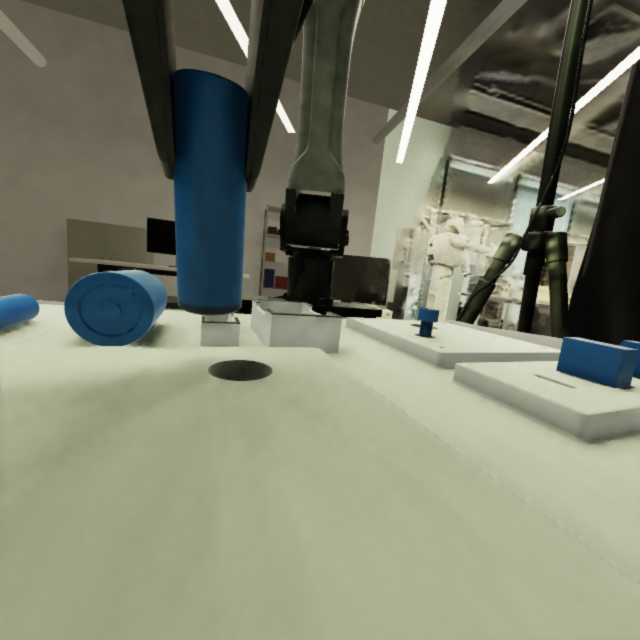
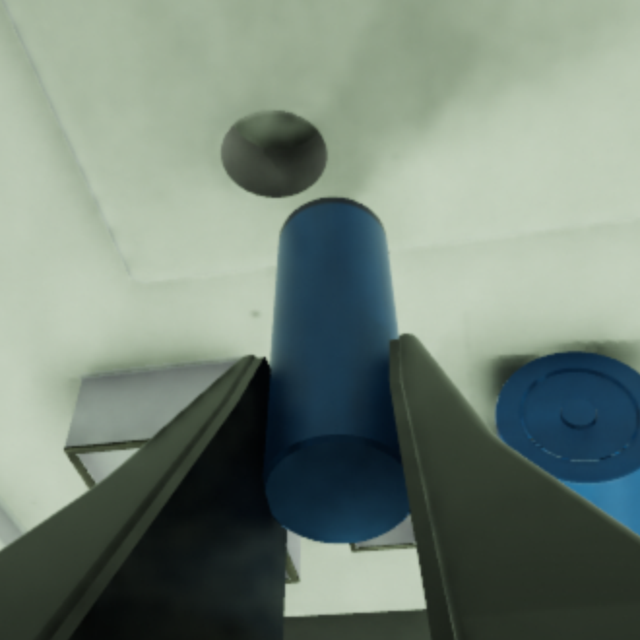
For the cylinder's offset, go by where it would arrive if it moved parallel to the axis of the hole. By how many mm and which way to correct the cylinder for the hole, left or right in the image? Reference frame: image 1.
8.8 mm right
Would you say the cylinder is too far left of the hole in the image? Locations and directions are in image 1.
Yes
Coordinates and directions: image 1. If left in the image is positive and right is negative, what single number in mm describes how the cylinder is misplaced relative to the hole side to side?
+8.8 mm
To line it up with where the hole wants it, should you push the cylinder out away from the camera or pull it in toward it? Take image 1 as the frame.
Pull in
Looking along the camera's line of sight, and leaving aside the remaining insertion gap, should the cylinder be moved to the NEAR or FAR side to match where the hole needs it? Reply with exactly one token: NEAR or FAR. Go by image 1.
NEAR
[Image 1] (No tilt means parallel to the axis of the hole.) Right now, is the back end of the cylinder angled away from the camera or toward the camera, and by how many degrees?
Toward the camera, 10 degrees
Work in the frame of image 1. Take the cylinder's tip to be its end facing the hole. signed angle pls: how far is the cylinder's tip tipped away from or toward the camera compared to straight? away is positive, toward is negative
+10°
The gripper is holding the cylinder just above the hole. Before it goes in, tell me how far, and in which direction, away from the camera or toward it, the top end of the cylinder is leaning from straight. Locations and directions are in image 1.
10 degrees, toward the camera
